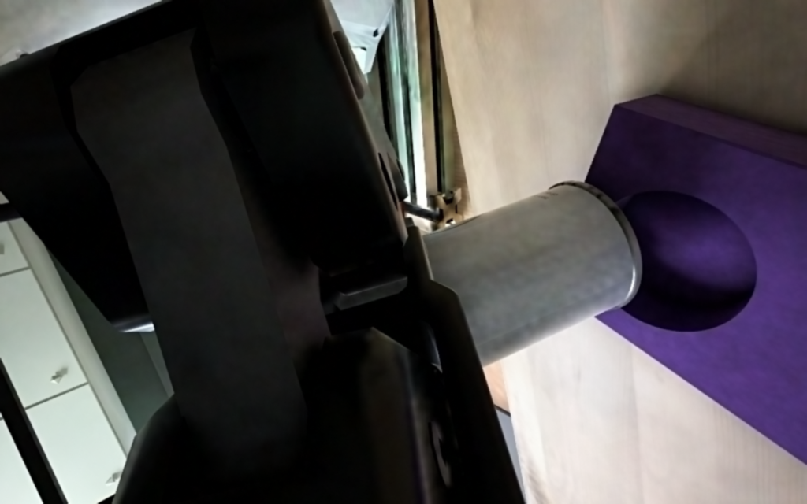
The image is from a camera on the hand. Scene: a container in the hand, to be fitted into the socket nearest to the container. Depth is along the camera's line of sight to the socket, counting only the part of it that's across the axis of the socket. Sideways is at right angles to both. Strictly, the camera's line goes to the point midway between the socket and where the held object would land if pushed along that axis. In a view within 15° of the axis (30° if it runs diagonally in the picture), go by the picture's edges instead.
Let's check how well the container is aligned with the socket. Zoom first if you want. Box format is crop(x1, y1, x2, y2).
crop(307, 0, 807, 500)
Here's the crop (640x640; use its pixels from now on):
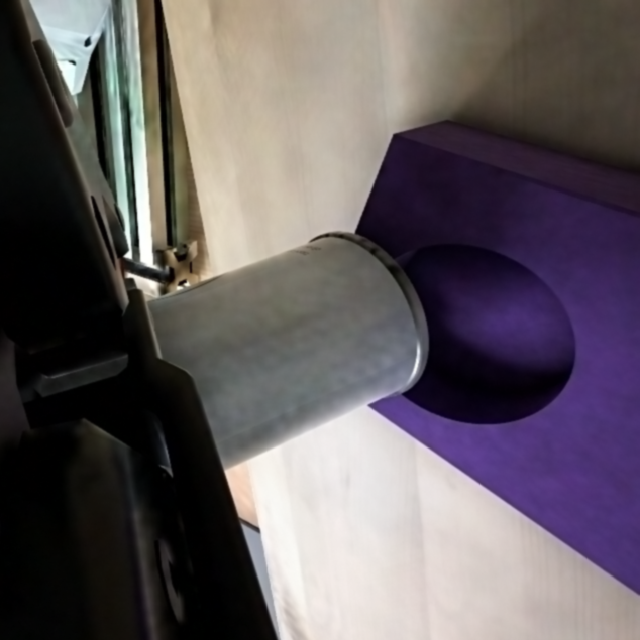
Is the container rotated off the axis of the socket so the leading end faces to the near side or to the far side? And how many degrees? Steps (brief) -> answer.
Leading end at (354, 314)
50 mm back along its center line: (207, 374)
If it were straight, that would be at (239, 378)
The difference has a component of 31.6 px to the far side
At about 2.37 px/mm, that's 31.6 / 2.37 = 13.3 mm
Its rear end leans asin(13.3 / 50) = 15° that way, so its leading end points to the near side
Answer: Near side, 15°
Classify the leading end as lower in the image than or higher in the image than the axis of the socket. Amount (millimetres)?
Higher, 19.6 mm
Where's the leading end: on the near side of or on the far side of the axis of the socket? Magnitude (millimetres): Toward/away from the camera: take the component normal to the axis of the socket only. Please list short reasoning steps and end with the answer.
Leading end at (354, 314), socket at (451, 336)
Gap along the axis ≈ 9.4 mm
Pushed straight in, it lands at (371, 304)
Its miss has a component of 40.7 px to the far side
Scale that way ≈ 3.16 px/mm
Offset = 40.7 / 3.16 = 12.9 mm
Answer: Far side, 12.9 mm
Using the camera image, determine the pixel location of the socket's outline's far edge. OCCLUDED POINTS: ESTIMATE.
(382, 375)
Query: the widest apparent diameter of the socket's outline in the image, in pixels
221 px
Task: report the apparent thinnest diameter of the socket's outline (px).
173 px
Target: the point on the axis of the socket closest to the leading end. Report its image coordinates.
(435, 349)
